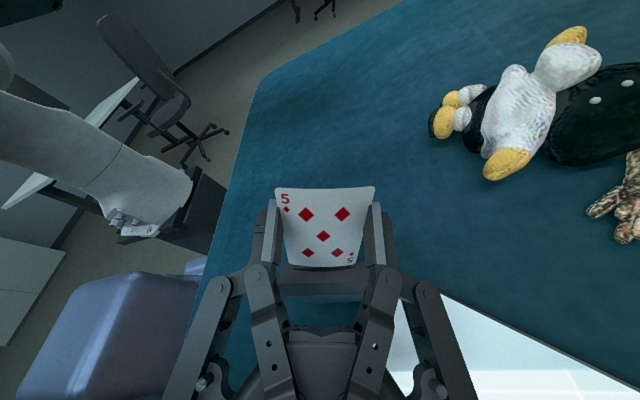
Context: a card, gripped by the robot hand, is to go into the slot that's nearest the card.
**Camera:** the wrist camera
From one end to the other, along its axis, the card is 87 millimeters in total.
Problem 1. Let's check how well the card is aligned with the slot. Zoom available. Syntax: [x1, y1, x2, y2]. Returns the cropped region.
[260, 170, 410, 320]
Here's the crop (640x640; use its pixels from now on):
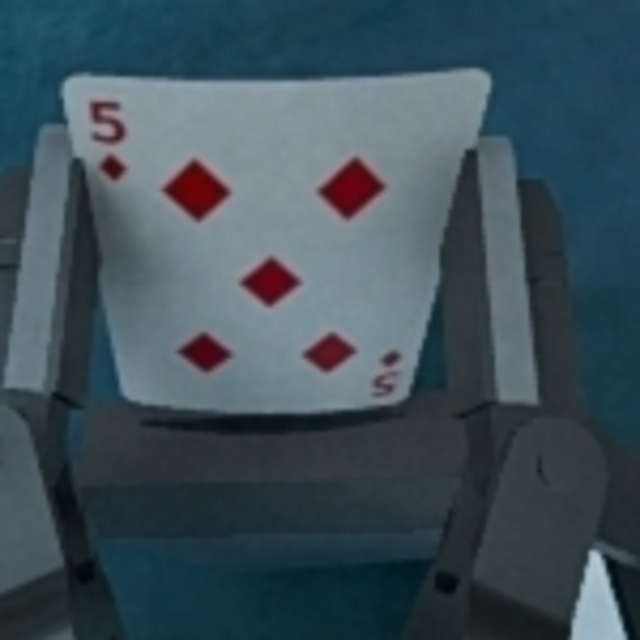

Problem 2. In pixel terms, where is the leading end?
[265, 406]

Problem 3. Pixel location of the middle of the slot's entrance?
[273, 425]

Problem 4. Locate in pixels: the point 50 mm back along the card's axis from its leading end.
[271, 251]

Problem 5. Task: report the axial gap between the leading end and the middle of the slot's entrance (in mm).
12.4 mm

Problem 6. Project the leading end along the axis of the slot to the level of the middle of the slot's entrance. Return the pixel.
[268, 435]

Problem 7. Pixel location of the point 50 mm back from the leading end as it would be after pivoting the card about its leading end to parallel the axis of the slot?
[248, 255]

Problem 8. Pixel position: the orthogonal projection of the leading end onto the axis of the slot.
[271, 396]

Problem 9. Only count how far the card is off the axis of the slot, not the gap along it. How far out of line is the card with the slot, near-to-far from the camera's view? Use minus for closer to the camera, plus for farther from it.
-2.0 mm

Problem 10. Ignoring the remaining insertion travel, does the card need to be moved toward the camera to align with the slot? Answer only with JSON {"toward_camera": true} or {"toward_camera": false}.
{"toward_camera": false}

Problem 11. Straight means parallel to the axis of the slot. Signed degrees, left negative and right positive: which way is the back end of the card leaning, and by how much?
+4°

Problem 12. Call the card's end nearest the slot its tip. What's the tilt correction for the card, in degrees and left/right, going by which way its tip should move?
4° right
